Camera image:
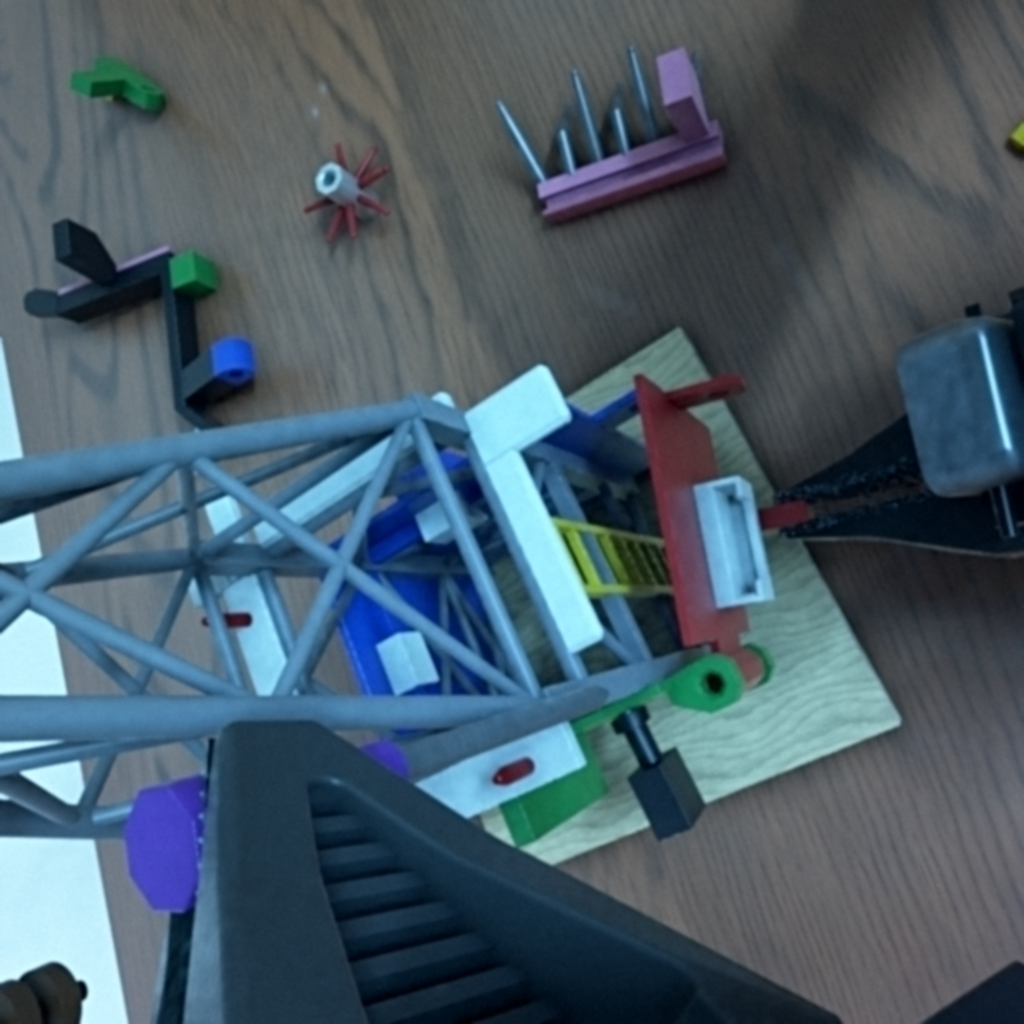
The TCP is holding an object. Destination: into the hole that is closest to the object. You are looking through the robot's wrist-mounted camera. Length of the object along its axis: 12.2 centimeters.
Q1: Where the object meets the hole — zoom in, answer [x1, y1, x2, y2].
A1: [530, 510, 780, 760]
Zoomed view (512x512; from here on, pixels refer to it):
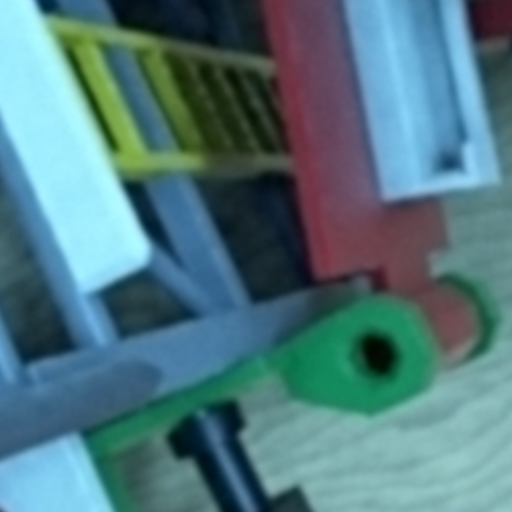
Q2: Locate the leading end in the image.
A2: (155, 375)
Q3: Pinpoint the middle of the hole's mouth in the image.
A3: (369, 357)
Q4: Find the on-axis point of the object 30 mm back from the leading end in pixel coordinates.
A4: (25, 421)
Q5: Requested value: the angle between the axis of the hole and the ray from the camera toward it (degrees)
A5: 13.9 degrees
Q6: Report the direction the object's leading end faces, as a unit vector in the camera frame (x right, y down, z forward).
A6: [0.55, 0.02, 0.83]
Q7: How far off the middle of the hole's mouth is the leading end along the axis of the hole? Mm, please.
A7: Can't tell exactly when looking along the axis: roughly 57 to 86 mm. A look from the side would help.
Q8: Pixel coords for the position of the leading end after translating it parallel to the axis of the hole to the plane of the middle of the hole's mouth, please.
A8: (294, 329)
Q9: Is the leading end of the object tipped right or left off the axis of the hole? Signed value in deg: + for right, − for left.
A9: 7.8
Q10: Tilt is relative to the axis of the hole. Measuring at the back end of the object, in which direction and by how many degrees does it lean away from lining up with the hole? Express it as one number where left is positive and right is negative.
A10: +7.8°
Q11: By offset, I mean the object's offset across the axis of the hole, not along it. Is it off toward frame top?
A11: Yes
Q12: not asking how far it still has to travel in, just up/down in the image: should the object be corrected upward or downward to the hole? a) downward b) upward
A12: a
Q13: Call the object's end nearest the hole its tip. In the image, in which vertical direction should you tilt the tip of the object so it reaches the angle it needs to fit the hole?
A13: Down
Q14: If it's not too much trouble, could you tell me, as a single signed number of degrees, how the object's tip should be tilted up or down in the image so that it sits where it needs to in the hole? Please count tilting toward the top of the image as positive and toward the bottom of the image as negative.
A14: -3.3°
